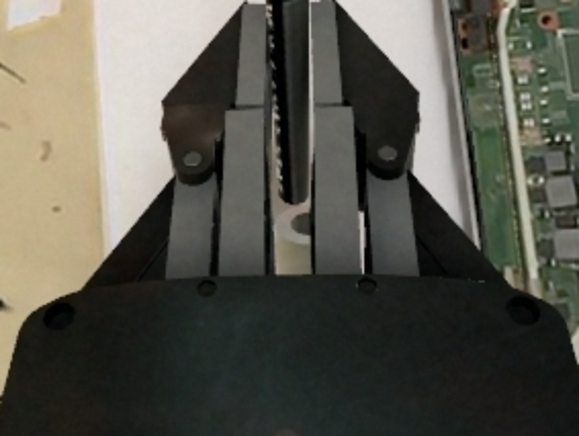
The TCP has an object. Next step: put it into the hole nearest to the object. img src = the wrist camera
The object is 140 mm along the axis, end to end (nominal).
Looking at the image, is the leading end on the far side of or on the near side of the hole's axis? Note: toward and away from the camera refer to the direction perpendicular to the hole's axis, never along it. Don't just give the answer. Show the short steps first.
Leading end at [293, 191], hole at [308, 223]
Gap along the axis ≈ 13.2 mm
Pushed straight in, it lands at [294, 229]
Its miss has a component of 5.0 px to the near side
Scale that way ≈ 1.97 px/mm
Offset = 5.0 / 1.97 = 2.5 mm
=> near side

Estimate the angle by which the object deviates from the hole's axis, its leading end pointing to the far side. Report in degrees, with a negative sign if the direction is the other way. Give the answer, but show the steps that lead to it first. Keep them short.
If it were straight, the object would be seen about 57° from end-on
It's seen about 45° from end-on
Its back end leans 57 - 45 = 12° to the near side, so its leading end points to the far side
=> +12

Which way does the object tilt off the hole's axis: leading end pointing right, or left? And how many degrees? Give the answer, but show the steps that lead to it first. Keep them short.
Leading end at [293, 191]
50 mm back along its center line: [288, 52]
If it were straight, that would be at [287, 33]
The difference has a component of 0.4 px right
At about 3.81 px/mm, that's 0.4 / 3.81 = 0.1 mm
Its back end leans asin(0.1 / 50) = 0° that way
=> 0°
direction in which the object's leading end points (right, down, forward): [0.05, 0.82, 0.58]
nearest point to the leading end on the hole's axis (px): [306, 186]
